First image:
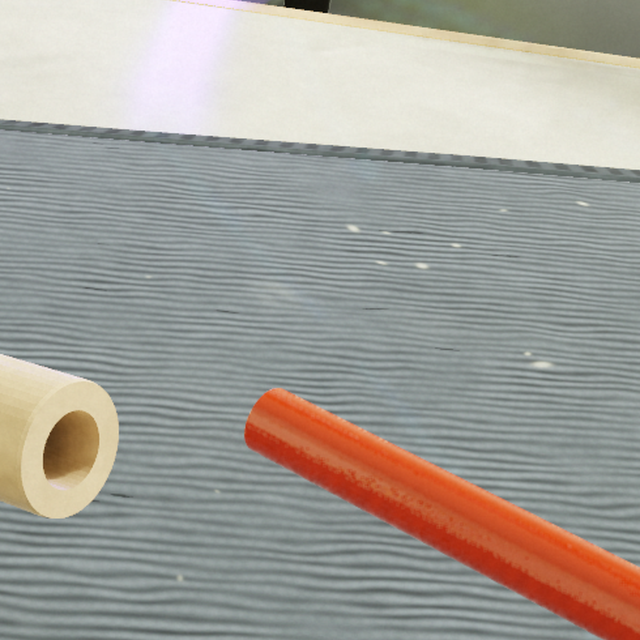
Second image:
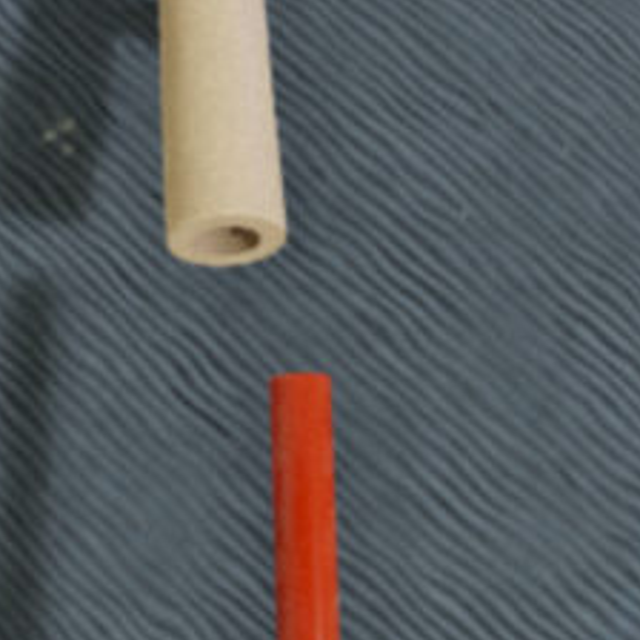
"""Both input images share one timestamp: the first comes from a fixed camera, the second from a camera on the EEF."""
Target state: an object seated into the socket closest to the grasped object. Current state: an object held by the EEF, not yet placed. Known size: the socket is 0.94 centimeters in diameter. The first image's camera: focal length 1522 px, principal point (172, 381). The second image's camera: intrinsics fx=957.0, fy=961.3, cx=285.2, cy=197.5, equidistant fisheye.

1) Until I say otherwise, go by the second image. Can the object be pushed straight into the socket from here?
Not yet. Tilt the object's tail end 3.6° right and 9.0° towards the camera, pivoting on its leading end. Move the object 8 mm left and 7 mm away from the camera. Then slide it straight in.
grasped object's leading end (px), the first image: (266, 419)
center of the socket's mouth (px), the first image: (71, 450)
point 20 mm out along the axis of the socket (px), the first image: (208, 496)
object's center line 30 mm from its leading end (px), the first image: (503, 542)
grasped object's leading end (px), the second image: (299, 377)
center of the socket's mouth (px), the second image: (226, 241)
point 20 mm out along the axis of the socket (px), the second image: (237, 383)
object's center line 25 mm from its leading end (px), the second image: (306, 584)
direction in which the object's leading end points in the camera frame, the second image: [-0.03, -0.95, 0.31]
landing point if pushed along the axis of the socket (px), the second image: (283, 214)
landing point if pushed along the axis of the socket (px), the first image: (114, 375)

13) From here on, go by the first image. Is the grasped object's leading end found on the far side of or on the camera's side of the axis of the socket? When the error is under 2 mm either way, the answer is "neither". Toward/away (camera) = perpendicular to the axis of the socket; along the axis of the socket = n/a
far side
